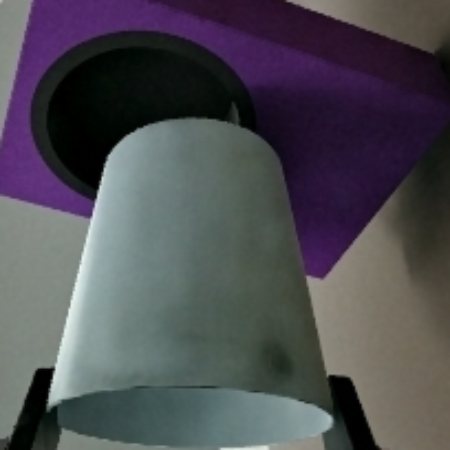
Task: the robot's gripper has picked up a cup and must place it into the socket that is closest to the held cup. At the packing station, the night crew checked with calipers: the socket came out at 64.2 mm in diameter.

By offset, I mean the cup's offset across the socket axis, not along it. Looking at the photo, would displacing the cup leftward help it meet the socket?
Yes

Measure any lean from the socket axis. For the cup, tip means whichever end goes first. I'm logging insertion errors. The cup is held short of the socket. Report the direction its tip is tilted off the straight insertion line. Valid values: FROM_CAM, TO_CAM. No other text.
TO_CAM

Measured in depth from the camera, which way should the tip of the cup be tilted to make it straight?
Away from the camera

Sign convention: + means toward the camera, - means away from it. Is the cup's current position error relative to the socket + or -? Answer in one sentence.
The error is -.
